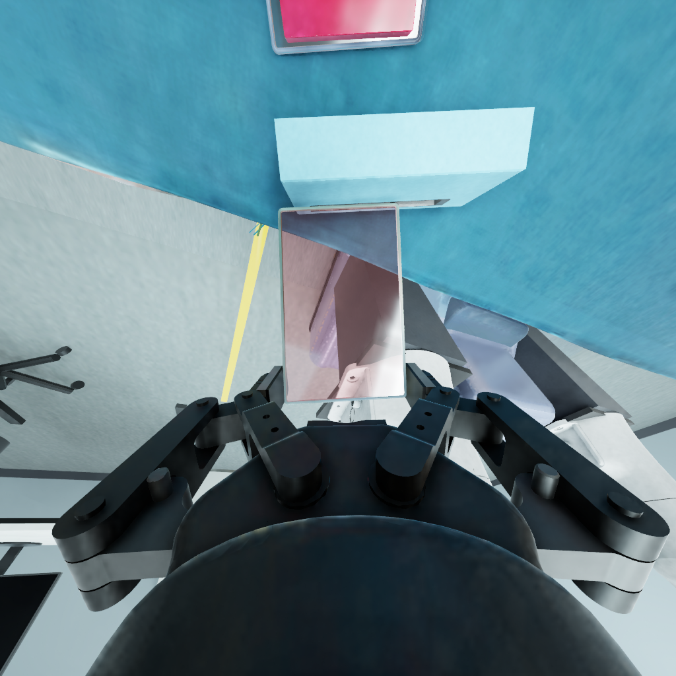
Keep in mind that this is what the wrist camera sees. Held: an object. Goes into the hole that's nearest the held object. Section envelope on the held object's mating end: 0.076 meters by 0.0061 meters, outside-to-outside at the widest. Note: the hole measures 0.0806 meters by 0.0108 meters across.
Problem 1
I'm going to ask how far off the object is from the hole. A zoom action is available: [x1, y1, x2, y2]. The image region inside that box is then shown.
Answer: [120, 100, 490, 470]
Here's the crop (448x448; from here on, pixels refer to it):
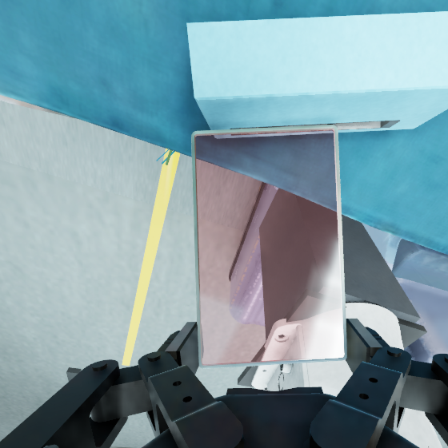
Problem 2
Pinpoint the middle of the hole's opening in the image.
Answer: [313, 128]
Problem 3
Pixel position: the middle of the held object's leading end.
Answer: [263, 129]
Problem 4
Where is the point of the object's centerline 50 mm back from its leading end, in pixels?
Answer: [267, 226]
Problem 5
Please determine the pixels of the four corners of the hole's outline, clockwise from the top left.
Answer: [239, 128], [390, 120], [381, 127], [240, 134]
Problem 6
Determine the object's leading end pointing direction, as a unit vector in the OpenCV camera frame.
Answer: [-0.04, -1.00, -0.06]
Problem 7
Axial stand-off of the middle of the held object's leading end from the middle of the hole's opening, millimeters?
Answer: 2 mm
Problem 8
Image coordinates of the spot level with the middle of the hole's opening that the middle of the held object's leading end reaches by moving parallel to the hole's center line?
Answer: [263, 125]
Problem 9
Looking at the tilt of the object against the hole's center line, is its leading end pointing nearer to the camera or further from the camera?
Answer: further
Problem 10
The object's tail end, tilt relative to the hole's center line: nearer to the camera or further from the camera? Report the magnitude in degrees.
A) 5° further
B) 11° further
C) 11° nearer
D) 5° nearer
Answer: C
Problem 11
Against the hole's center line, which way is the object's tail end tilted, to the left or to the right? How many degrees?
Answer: right, 1°
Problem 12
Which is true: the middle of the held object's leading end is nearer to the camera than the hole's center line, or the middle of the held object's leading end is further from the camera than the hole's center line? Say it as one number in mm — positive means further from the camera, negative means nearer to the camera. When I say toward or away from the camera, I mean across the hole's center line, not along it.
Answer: -12
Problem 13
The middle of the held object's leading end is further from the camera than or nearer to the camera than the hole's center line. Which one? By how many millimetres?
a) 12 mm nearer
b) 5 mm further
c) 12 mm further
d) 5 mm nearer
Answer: a
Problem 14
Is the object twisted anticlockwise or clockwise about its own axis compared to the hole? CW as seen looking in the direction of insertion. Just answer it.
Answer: anticlockwise
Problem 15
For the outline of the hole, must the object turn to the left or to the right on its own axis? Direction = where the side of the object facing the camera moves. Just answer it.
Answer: right
